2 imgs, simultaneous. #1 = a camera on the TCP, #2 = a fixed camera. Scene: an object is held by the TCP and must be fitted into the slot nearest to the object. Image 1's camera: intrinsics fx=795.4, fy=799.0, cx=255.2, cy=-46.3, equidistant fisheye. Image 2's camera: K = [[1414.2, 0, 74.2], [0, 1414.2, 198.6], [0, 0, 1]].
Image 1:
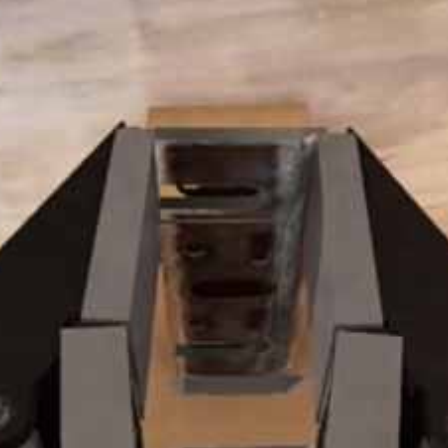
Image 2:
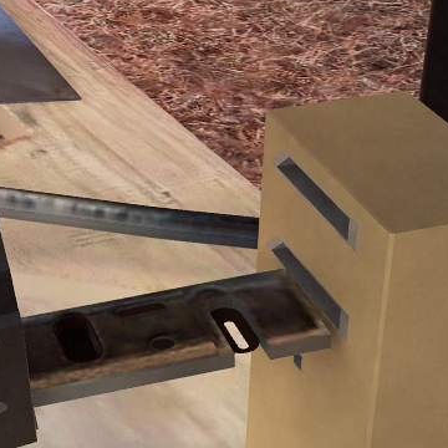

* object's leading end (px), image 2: (301, 300)
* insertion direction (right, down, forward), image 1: [0.02, 0.79, 0.61]
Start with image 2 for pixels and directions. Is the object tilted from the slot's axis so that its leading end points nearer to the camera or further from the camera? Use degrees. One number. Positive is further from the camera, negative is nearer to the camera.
-5
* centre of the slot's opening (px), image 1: (244, 385)
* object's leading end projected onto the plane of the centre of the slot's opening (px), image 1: (235, 374)
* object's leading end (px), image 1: (235, 372)
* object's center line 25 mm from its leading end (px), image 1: (236, 319)
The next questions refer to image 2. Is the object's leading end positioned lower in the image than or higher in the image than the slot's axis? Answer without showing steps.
lower
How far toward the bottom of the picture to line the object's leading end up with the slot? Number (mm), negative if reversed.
-3.7
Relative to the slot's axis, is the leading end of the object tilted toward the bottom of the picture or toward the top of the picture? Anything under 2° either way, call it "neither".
neither
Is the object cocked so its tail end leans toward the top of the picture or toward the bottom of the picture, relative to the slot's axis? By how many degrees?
1° down
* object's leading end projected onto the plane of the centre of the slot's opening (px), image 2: (308, 298)
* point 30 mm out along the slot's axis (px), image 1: (240, 331)
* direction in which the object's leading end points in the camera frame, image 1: [-0.03, 0.83, 0.56]
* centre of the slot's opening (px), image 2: (304, 278)
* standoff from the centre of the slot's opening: 1.3 mm
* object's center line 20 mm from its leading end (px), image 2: (192, 321)
